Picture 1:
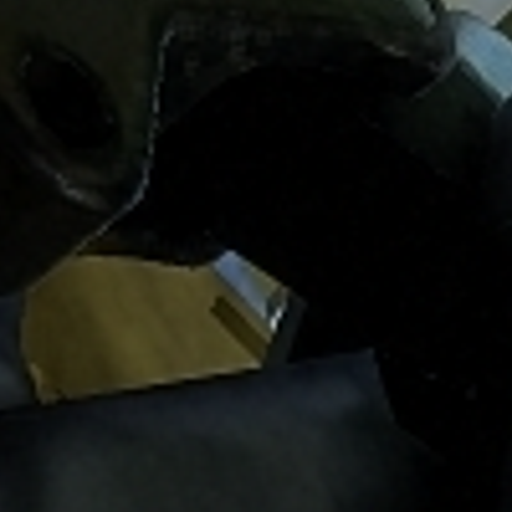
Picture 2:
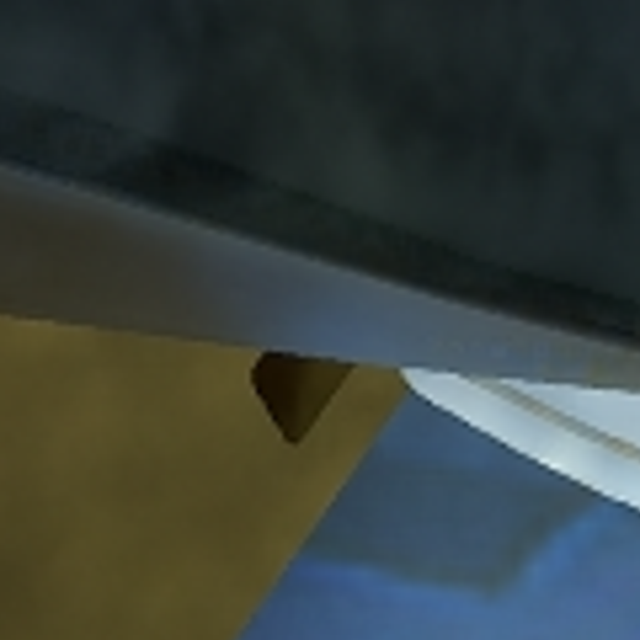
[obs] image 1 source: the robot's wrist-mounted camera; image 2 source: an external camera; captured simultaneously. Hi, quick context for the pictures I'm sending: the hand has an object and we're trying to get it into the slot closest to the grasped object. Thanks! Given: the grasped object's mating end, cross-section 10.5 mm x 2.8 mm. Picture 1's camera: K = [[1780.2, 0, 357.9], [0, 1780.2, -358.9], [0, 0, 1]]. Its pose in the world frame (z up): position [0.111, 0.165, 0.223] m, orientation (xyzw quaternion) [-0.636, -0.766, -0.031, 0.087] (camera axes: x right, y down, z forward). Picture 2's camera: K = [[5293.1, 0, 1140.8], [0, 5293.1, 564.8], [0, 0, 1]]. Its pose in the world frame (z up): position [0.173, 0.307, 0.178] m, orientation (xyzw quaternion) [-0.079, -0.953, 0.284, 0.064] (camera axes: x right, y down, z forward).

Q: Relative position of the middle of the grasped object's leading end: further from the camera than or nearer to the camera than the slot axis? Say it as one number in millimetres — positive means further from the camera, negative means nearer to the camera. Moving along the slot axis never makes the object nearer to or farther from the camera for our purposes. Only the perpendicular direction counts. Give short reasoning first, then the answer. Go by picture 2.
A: Picture 2: leading end at (421,346), slot at (355,293)
Picture 1: leading end at (272,321), slot at (251,340)
Let g be the gap along the axis, d the offset away from picture 2's camera, and s the offset downward in picture 2
s ≈ 1.5 mm
In picture 2 it looks 2.4 mm out along the axis: 0.78 g + 0.63 d = 2.4
In picture 1 it looks -0.2 mm across the axis (down is positive): -0.86 d + 0.51 s = -0.2
Solving: g = 2.2 mm, d = 1.1 mm
Answer: 1.1
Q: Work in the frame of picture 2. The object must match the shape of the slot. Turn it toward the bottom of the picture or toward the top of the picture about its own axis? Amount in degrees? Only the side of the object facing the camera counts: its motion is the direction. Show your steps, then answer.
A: Across its leading end, its midline runs from (404,400) to (437,291)
Matched to the slot, that would run from (392,387) to (450,304)
So it's rolled about 25° toward the bottom of the picture
Answer: 25° up
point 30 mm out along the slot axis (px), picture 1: (459,177)
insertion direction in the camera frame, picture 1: [-0.72, 0.65, 0.25]
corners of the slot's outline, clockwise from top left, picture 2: (417,136), (460,214), (293,453), (246,376)
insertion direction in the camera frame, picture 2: [-0.86, -0.13, 0.50]
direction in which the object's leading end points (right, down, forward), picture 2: [-0.85, -0.13, 0.51]
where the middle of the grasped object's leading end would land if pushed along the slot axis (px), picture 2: (370,339)
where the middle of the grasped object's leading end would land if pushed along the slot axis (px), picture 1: (257,333)
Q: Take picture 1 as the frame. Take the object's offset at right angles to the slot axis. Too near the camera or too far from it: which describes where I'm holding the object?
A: Too far from it.
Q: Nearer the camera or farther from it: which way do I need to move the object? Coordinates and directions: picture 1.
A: Nearer the camera.
